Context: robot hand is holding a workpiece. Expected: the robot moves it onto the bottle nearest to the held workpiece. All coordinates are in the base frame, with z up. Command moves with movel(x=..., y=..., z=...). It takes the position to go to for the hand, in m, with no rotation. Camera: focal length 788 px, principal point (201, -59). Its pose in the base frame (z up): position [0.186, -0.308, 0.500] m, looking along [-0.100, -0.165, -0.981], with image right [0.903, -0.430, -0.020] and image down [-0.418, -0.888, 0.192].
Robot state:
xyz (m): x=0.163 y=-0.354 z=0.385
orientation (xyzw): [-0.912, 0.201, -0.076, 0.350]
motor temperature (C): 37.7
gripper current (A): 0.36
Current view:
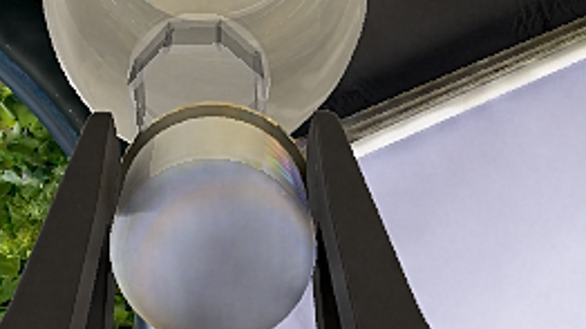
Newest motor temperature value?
37.7 C
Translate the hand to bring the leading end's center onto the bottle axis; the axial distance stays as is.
movel(x=0.165, y=-0.343, z=0.385)
